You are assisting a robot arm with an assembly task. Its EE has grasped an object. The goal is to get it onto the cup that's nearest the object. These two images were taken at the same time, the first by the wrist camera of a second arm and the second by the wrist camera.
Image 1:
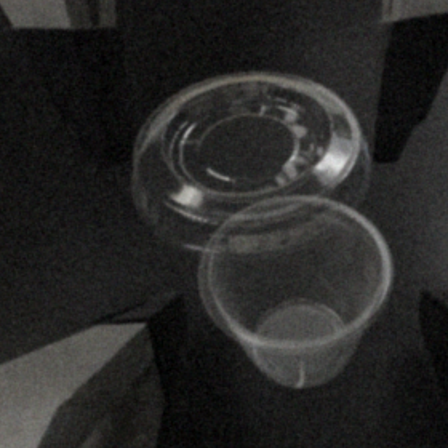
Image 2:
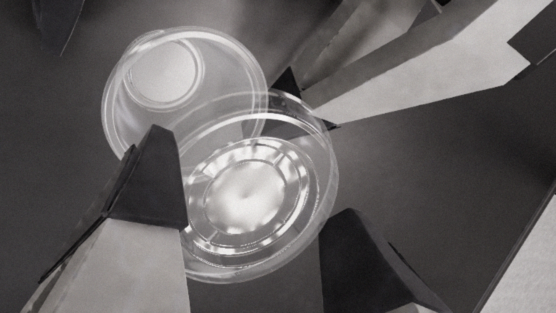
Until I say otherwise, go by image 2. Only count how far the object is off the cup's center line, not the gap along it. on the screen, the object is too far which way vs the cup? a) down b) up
a
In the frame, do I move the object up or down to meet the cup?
up
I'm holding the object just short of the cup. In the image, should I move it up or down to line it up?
up
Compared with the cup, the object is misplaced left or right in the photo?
Right
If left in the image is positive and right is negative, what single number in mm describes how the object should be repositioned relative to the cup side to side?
+4 mm
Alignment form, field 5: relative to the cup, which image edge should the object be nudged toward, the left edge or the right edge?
Left edge
